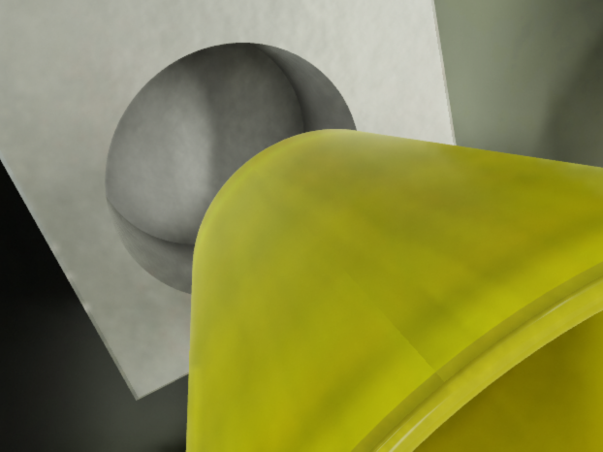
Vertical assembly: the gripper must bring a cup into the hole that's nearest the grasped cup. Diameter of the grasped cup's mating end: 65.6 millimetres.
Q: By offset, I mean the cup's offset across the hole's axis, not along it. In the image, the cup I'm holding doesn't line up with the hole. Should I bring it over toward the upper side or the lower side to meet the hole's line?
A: upper
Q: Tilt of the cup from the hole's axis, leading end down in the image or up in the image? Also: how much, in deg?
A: 1° down
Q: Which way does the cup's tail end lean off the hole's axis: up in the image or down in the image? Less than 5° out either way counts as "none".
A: none
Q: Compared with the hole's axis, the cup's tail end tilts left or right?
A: left
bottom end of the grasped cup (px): [322, 256]
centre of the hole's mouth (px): [244, 179]
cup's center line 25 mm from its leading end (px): [371, 313]
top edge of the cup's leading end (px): [323, 127]
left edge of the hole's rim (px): [106, 197]
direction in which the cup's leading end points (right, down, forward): [-0.31, -0.34, 0.89]
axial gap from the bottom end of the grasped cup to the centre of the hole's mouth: 3.3 cm
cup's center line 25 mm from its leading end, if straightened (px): [384, 312]
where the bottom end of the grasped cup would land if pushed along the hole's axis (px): [268, 205]
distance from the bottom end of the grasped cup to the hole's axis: 1.0 cm
